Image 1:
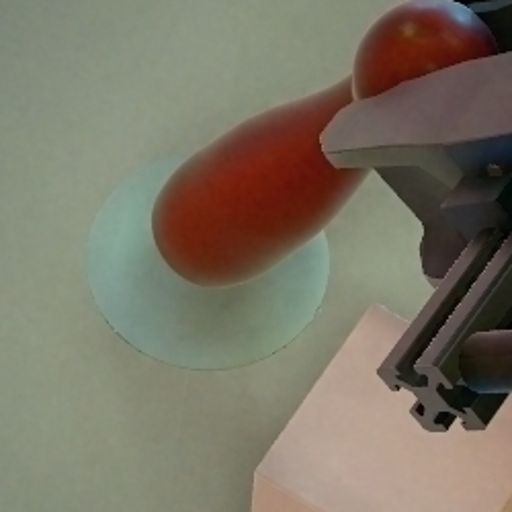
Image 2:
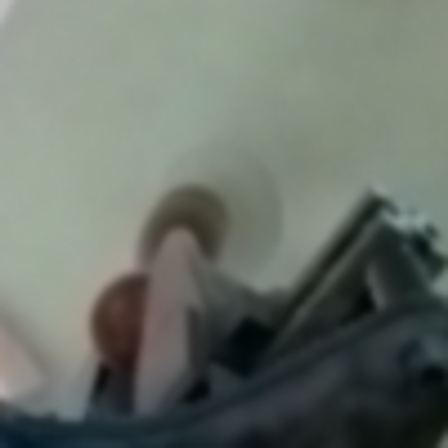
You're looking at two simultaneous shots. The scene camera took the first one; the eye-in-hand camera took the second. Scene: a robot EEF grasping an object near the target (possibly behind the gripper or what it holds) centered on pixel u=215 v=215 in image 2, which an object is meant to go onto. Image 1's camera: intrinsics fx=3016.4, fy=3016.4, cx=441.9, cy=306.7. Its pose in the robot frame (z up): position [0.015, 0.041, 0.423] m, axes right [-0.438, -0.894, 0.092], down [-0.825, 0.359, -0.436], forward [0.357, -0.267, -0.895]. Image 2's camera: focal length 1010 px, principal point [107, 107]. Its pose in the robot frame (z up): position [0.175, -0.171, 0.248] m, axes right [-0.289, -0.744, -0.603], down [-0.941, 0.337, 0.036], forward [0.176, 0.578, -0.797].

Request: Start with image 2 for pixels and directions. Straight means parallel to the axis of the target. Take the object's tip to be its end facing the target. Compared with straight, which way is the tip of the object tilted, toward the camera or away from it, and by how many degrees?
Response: Away from the camera, 21.0°
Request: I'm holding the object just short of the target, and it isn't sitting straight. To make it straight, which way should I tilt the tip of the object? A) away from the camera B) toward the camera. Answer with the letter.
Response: B
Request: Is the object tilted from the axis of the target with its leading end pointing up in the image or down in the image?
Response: up
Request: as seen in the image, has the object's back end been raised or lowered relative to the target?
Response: it's been lowered.
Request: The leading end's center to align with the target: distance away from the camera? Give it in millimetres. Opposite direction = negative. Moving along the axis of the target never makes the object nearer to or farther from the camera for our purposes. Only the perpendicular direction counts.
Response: -0.5
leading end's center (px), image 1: [205, 231]
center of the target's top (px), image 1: [208, 258]
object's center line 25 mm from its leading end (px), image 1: [287, 172]
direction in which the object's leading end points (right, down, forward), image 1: [-0.49, 0.29, 0.82]
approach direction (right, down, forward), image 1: [-0.09, 0.44, 0.90]
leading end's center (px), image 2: [194, 218]
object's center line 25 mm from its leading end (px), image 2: [177, 253]
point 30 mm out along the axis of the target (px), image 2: [140, 232]
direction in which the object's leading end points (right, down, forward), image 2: [0.23, -0.18, 0.96]
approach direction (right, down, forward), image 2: [0.60, -0.04, 0.80]
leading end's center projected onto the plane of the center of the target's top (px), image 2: [213, 214]
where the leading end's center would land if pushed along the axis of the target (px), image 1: [204, 257]
